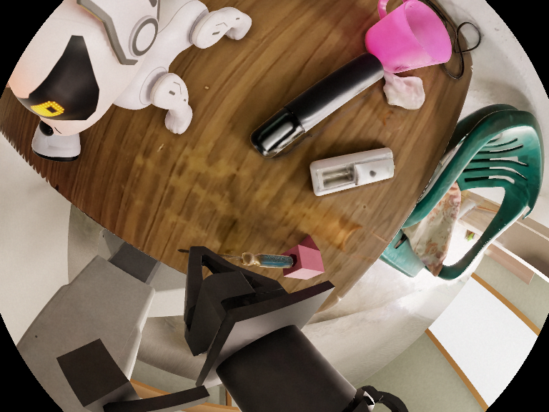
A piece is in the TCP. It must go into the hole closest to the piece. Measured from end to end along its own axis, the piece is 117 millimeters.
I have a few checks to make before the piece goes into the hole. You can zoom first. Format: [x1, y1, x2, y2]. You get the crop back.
[230, 220, 330, 320]
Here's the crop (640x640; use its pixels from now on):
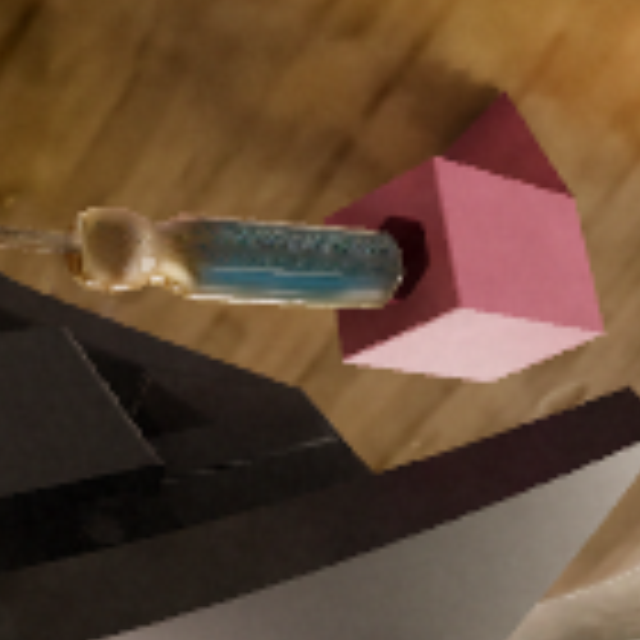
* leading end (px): [388, 269]
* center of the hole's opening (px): [395, 258]
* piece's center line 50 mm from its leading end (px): [114, 249]
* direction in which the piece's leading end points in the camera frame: [0.85, 0.20, 0.49]
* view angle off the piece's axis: 53°
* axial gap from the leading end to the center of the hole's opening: 1.5 mm

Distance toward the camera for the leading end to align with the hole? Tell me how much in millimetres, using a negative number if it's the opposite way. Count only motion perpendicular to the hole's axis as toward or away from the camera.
-0.5

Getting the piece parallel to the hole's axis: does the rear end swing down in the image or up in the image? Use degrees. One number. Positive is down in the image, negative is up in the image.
-7

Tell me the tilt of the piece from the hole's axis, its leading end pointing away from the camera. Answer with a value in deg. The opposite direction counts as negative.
-7

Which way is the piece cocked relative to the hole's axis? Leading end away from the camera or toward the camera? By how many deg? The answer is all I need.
toward, 7°
